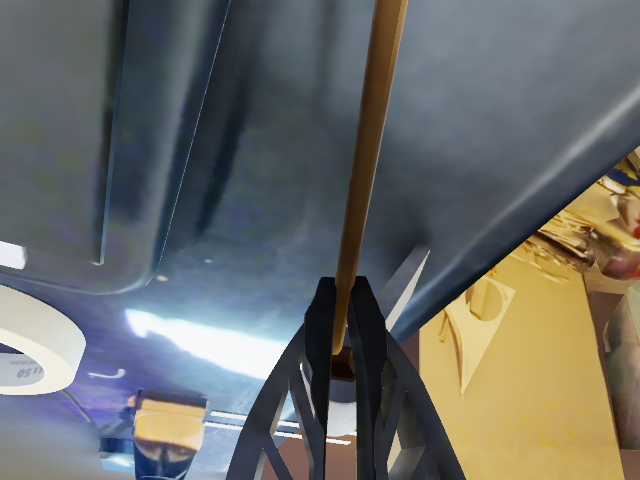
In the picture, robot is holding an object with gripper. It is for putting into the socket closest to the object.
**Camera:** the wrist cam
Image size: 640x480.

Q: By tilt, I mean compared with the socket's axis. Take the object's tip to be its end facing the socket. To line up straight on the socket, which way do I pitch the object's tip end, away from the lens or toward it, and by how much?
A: Away from the lens, 7°
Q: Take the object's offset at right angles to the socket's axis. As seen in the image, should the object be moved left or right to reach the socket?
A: Right
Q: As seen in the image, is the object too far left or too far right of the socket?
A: Too far left
